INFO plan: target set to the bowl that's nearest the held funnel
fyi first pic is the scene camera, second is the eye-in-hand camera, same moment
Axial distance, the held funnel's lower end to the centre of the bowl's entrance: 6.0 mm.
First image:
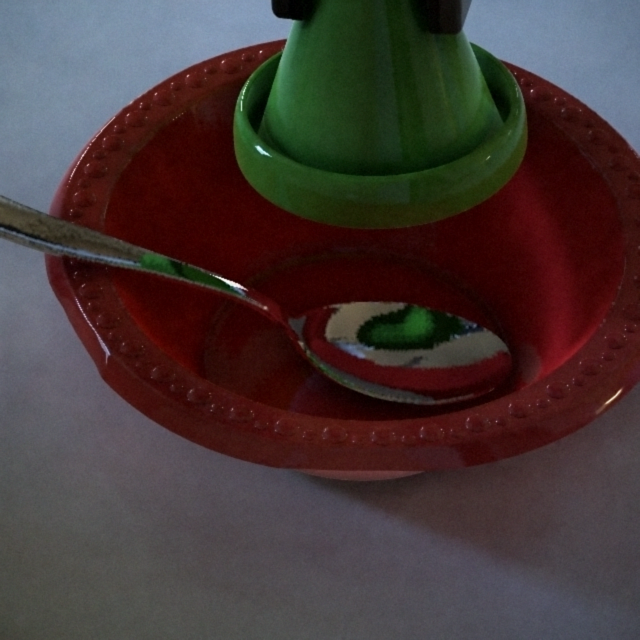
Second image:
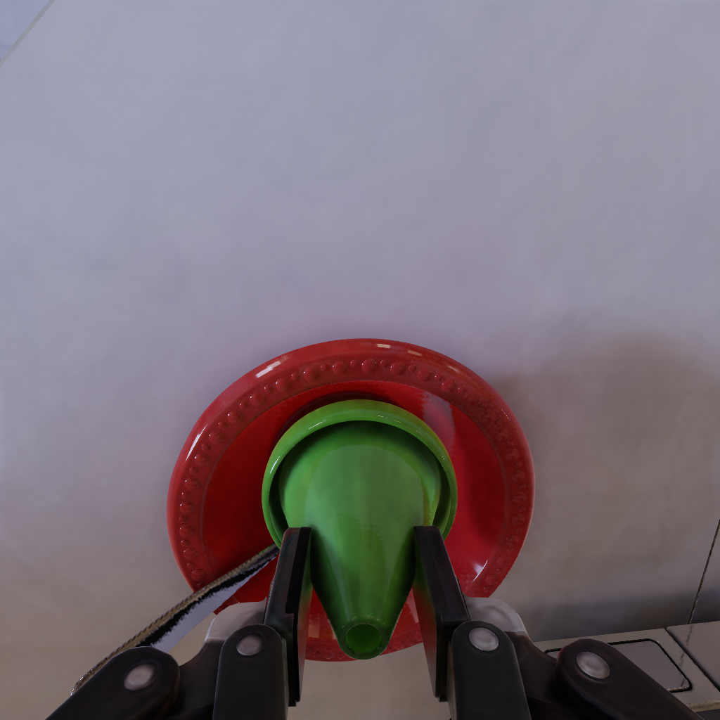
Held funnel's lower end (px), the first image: (380, 143)
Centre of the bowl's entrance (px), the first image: (364, 223)
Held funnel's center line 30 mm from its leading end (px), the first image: (375, 38)
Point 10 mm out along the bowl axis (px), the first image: (366, 191)
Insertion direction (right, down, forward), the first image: [-0.03, 0.71, 0.71]
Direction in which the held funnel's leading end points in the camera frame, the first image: [0.05, 0.77, 0.64]
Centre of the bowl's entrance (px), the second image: (360, 526)
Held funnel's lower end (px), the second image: (359, 487)
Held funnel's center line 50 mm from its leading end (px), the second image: (363, 581)
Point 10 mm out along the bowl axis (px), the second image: (363, 543)
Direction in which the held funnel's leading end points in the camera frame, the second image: [-0.02, -0.23, 0.97]
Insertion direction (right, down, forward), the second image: [-0.12, -0.30, 0.95]
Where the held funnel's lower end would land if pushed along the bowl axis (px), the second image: (358, 478)
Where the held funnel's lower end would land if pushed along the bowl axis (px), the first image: (379, 162)
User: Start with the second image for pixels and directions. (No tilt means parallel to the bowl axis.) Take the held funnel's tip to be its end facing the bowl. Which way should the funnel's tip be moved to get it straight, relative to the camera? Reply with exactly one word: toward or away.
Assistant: toward
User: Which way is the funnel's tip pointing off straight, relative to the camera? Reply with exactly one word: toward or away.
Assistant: away
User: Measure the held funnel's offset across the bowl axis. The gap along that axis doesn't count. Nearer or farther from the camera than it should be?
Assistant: nearer
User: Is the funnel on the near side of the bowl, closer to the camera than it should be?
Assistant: Yes
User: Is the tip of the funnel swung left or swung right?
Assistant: It's swung right.
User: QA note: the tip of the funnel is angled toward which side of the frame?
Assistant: Right
